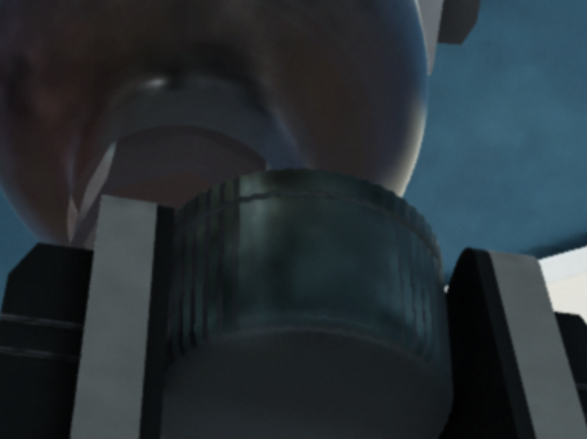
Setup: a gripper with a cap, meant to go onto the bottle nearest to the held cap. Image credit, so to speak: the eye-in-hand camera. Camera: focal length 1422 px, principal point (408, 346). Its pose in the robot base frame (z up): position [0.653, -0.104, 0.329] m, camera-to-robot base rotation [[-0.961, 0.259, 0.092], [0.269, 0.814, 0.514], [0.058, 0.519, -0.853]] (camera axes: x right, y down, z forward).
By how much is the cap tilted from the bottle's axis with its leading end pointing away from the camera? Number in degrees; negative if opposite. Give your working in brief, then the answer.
If it were straight, the cap would be seen about 28° from end-on
It's seen about 49° from end-on
Its back end leans 49 - 28 = 21° farther from the camera, so its leading end points closer to the camera
=> -21

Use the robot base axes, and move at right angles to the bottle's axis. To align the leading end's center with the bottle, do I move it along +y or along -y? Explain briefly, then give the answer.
Move right ≈ -13.0 mm, along [-0.91, 0.41, 0.00]
Move farther from the camera ≈ 8.4 mm, along [0.41, 0.91, 0.00]
y: -13.0 × 0.41 + 8.4 × 0.91 = 2.3 mm
=> +y

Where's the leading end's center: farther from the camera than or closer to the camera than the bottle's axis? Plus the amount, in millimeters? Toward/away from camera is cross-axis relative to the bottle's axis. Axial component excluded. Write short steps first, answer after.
Leading end at (298, 268), bottle at (178, 256)
Gap along the axis ≈ 15.6 mm
Pushed straight on, it lands at (299, 203)
Its miss has a component of 66.0 px closer to the camera
Scale that way ≈ 7.87 px/mm
Offset = 66.0 / 7.87 = 8.4 mm
=> Closer, 8.4 mm

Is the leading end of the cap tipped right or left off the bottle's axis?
Left

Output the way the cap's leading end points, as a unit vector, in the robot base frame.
[-0.09, -0.35, -0.93]

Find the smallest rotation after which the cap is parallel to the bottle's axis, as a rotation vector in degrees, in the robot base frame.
[21, -5, 0]

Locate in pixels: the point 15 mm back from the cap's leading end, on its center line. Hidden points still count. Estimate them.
(300, 385)

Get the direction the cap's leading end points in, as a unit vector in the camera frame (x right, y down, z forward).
[-0.06, -0.79, 0.61]
